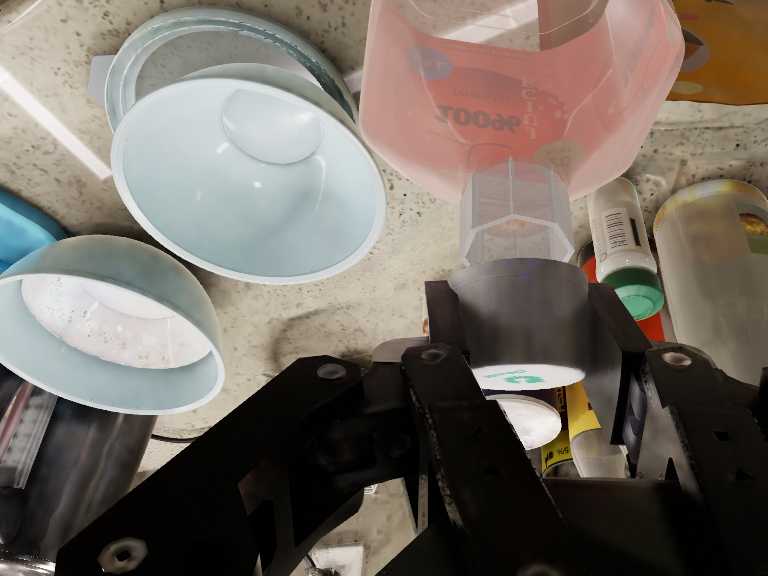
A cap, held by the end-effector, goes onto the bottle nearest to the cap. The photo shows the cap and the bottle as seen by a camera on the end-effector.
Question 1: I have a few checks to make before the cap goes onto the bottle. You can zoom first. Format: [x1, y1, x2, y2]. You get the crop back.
[370, 140, 660, 430]
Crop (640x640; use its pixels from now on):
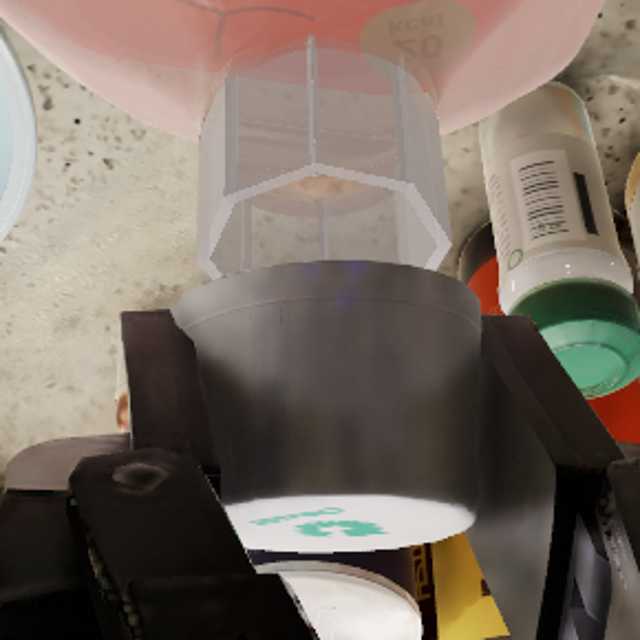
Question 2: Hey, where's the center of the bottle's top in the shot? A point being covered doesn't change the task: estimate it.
(321, 252)
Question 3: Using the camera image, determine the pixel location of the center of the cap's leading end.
(321, 313)
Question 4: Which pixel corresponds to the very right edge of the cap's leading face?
(479, 306)
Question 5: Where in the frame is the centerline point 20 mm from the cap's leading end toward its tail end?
(329, 495)
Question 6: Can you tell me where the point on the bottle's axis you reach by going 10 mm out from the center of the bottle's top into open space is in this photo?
(324, 323)
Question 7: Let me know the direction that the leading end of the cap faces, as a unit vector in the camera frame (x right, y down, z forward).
[0.02, -0.95, 0.32]
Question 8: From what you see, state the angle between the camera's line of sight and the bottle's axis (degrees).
48°
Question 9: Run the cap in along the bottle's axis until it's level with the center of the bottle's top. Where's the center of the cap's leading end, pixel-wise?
(320, 267)
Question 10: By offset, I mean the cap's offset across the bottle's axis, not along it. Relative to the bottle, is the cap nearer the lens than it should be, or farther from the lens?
Farther
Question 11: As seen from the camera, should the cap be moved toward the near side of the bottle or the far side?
near
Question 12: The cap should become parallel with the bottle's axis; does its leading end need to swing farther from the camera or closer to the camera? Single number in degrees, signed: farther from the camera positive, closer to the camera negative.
+21
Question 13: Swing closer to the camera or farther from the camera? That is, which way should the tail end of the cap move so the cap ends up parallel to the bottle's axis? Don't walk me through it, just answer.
Closer
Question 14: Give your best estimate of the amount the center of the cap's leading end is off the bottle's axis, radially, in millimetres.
2.4 mm
